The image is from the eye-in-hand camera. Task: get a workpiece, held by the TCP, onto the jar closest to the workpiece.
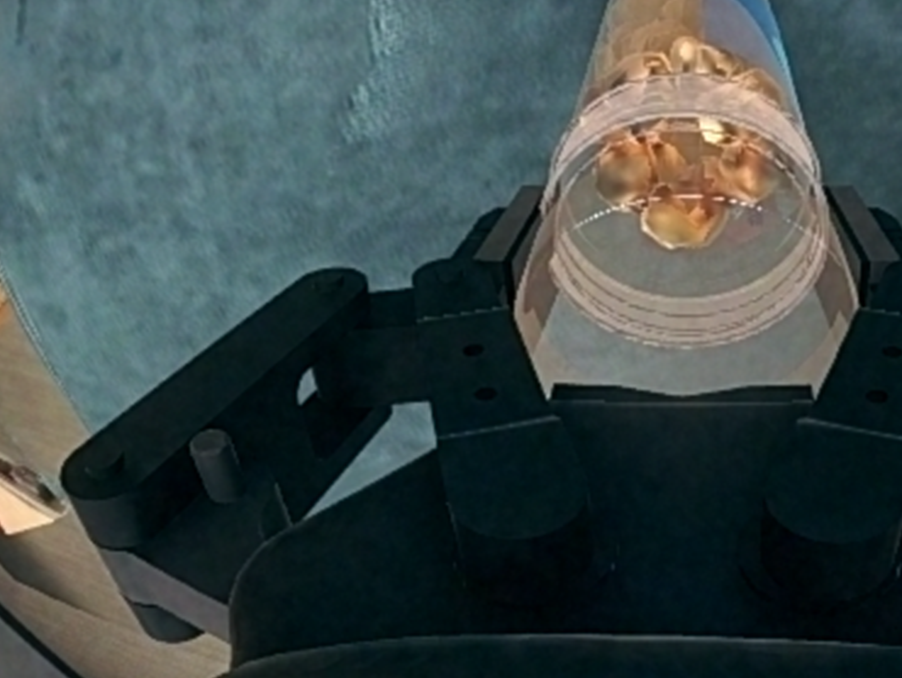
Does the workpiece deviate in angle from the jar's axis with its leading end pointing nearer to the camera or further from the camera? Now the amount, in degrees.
5° further

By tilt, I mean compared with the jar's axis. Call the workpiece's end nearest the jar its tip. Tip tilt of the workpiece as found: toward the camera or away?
As found, the tip is tilted 5° away from the camera.

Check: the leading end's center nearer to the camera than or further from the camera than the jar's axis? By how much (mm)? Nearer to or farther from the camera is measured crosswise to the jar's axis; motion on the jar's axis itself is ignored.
0 mm
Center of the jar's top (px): [684, 243]
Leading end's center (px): [686, 290]
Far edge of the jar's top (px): [682, 349]
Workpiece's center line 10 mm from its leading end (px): [686, 325]
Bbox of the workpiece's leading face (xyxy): [528, 146, 844, 405]
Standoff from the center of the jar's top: 13 mm
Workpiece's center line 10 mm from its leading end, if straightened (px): [686, 330]
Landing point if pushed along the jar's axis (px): [687, 244]
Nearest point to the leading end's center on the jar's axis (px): [683, 289]
